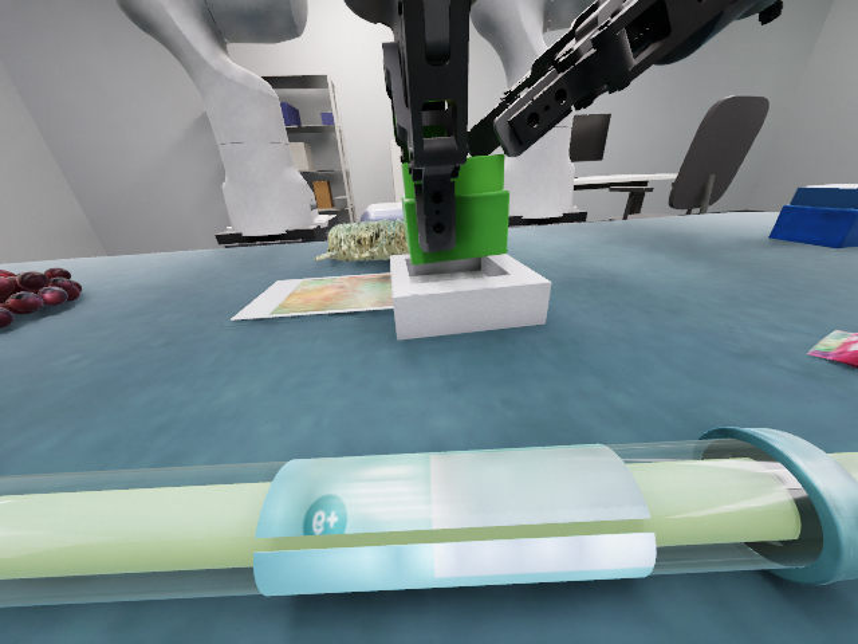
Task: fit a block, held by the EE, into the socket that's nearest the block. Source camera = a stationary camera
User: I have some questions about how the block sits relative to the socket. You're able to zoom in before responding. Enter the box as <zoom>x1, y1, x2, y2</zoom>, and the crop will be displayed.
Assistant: <zoom>310, 140, 530, 360</zoom>
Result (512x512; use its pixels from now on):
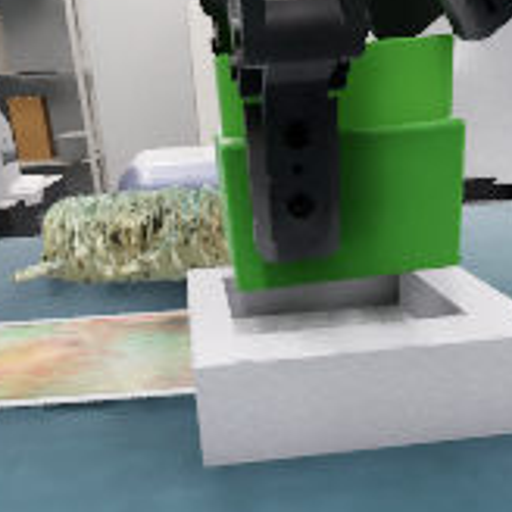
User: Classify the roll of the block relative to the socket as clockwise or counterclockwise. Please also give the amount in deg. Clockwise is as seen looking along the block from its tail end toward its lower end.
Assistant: clockwise, 1 degree
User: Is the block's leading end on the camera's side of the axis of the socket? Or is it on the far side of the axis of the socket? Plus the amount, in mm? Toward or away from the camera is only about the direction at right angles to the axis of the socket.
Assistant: Unclear from this view: somewhere between 2.0 mm to the camera's side and 13.0 mm to the far side. A closer look or another angle would help.
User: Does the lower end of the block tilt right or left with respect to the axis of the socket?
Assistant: right
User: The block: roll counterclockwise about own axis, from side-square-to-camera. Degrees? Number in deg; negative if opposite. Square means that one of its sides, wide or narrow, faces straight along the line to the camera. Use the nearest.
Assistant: 10
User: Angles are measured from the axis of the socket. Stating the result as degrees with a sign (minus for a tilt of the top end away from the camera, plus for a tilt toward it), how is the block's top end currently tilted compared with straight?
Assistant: +2°
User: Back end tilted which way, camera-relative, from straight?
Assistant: Toward the camera.
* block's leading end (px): x=329, y=251
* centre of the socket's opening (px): x=330, y=293
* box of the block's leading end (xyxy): [224, 220, 461, 292]
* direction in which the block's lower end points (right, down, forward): [0.08, 0.87, 0.48]
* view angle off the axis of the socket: 74 degrees
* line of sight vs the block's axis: 75 degrees
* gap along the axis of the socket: 12.4 mm
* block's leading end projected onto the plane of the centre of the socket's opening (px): x=330, y=290
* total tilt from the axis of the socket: 3 degrees
